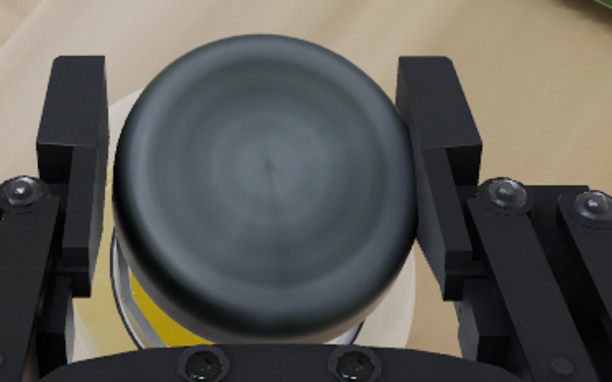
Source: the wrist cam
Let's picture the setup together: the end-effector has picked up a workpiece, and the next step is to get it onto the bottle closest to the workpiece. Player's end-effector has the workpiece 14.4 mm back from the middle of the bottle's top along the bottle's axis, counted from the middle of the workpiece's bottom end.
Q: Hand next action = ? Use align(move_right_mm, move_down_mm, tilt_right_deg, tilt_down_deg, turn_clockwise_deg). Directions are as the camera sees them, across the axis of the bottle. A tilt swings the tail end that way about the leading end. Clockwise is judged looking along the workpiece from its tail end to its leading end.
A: align(-2.7, 6.9, 0, 14, 0)

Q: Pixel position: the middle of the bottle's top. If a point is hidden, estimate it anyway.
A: [235, 253]

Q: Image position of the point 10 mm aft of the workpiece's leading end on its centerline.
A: [267, 174]

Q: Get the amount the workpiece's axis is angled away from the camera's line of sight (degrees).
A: 18.3°

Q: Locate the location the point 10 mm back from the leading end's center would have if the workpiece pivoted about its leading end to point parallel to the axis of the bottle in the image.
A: [268, 192]

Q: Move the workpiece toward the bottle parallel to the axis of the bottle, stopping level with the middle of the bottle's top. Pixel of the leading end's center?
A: [252, 205]
